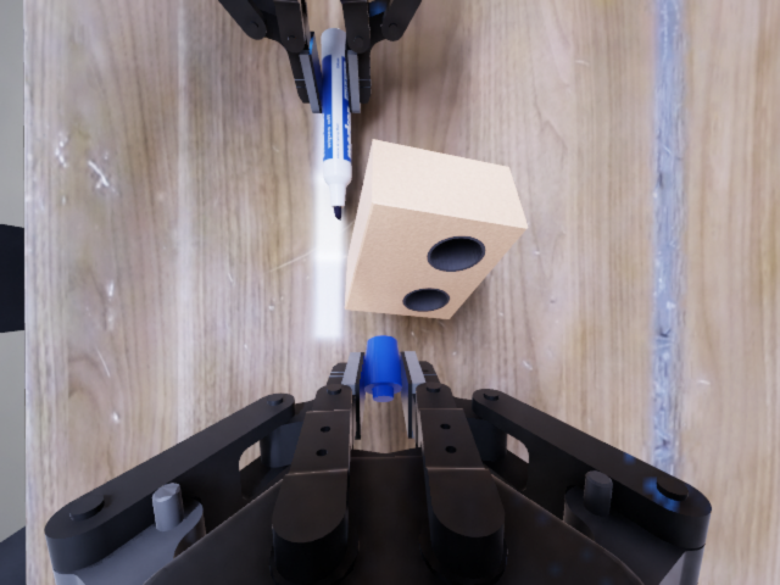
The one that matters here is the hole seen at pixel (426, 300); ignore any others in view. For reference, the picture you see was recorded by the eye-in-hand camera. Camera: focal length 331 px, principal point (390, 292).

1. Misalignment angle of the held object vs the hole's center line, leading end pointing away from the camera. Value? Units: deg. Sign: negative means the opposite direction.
4

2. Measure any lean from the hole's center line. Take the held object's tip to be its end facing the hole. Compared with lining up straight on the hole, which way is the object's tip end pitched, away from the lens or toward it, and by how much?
Away from the lens, 4°

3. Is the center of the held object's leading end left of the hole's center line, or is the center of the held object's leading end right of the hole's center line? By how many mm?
Left, 23 mm

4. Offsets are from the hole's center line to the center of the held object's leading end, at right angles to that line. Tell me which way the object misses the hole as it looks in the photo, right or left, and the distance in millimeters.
Left, 23 millimeters

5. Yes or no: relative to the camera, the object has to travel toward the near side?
Yes
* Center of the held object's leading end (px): (382, 342)
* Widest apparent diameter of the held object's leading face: 31 px
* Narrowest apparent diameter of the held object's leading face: 14 px
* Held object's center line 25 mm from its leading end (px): (383, 392)
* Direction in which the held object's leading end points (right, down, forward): [-0.03, -0.82, 0.58]
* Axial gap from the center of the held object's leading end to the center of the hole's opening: 19 mm
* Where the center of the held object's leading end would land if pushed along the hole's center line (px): (382, 309)
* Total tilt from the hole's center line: 4°
